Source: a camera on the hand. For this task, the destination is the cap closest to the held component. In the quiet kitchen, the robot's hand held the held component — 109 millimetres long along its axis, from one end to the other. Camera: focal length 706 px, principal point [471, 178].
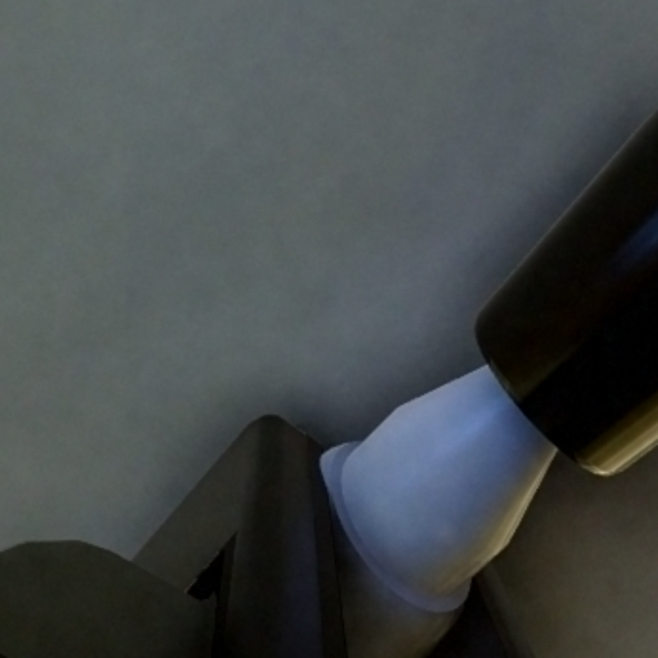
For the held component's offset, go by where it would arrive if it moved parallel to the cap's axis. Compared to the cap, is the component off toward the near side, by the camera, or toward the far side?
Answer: Toward the far side, 2.0 mm.
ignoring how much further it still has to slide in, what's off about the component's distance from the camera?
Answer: it's too far
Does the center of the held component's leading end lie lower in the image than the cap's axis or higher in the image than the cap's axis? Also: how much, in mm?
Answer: Higher, 0.4 mm
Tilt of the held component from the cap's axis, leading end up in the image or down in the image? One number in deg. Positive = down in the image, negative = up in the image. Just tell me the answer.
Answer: -1
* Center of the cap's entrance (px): [545, 389]
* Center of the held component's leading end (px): [533, 394]
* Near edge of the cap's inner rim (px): [523, 409]
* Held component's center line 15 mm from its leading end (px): [413, 509]
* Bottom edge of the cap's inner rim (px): [609, 463]
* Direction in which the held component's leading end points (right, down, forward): [0.69, -0.71, -0.14]
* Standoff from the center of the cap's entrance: 1.6 mm
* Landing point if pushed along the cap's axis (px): [547, 381]
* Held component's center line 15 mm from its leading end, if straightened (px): [413, 507]
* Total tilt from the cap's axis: 1 degree
